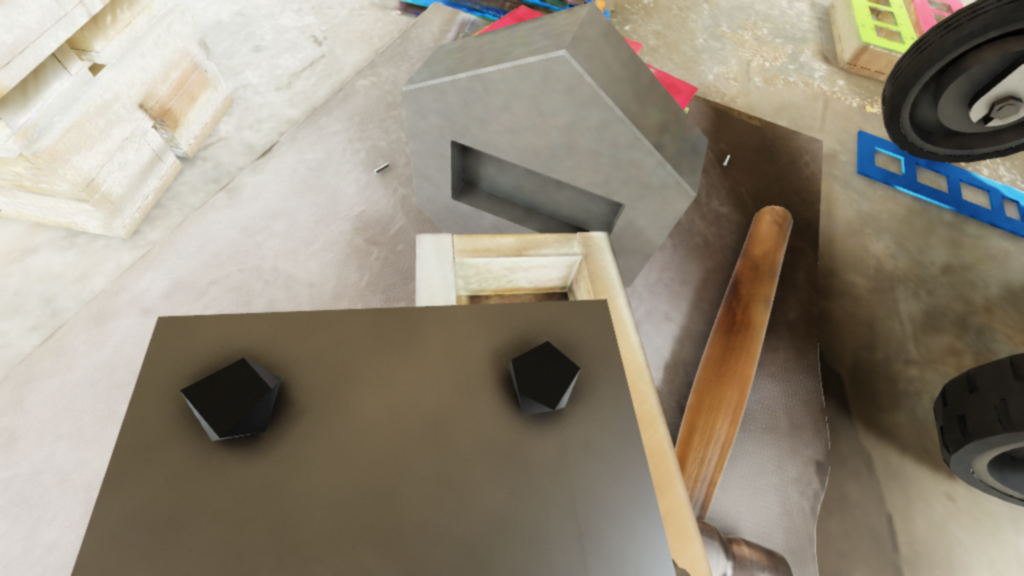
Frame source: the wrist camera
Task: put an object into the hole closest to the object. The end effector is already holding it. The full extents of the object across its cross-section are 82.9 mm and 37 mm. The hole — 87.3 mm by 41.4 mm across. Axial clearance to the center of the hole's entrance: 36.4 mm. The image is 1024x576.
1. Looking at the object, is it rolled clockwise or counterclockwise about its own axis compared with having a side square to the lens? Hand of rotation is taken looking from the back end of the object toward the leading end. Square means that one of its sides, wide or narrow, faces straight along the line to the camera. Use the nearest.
clockwise
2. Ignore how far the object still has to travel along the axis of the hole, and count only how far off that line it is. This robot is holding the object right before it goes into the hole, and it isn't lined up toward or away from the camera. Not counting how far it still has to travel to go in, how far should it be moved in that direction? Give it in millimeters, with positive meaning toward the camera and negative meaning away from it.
-1.5 mm
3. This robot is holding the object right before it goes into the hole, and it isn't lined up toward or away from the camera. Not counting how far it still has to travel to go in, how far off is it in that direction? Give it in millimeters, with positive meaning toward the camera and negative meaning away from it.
+1.5 mm
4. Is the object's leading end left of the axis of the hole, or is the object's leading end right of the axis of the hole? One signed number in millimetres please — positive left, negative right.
-3.6
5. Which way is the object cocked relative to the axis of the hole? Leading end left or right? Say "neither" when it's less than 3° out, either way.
left
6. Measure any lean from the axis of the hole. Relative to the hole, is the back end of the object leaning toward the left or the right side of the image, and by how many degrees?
Toward the right side, 27 degrees
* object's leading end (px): [510, 257]
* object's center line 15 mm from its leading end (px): [514, 285]
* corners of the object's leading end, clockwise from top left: [415, 232], [609, 230], [586, 277], [421, 282]
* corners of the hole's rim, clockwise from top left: [450, 139], [626, 204], [599, 255], [451, 198]
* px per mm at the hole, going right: 2.0
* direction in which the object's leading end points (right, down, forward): [-0.12, -0.85, 0.52]
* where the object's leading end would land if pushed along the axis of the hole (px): [537, 203]
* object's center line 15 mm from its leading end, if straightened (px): [498, 283]
